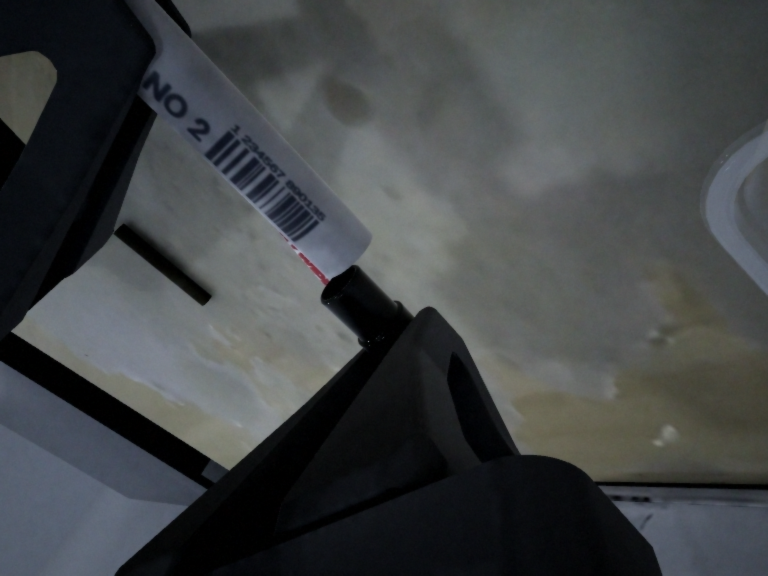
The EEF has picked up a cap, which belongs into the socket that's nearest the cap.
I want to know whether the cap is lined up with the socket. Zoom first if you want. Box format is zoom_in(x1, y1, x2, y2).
zoom_in(250, 180, 420, 350)
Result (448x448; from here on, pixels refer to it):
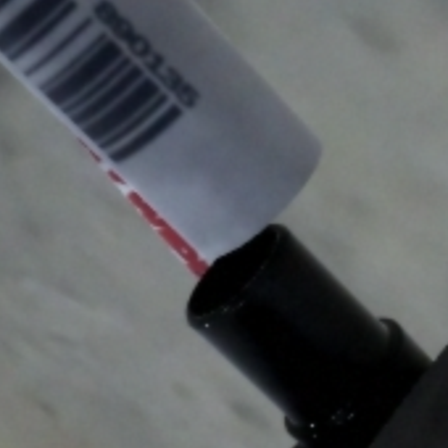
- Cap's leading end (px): (232, 270)
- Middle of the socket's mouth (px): (261, 196)
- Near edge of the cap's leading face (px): (247, 288)
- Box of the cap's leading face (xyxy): [181, 219, 283, 323]
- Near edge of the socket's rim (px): (278, 211)
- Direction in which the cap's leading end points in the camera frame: [-0.65, -0.66, -0.39]
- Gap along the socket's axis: 3 mm
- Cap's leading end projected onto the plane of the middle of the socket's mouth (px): (209, 248)
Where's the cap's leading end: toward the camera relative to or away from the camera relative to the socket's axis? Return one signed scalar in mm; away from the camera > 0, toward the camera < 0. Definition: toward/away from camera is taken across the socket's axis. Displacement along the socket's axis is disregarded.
0
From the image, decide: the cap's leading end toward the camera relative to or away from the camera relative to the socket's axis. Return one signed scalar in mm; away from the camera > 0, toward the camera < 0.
0
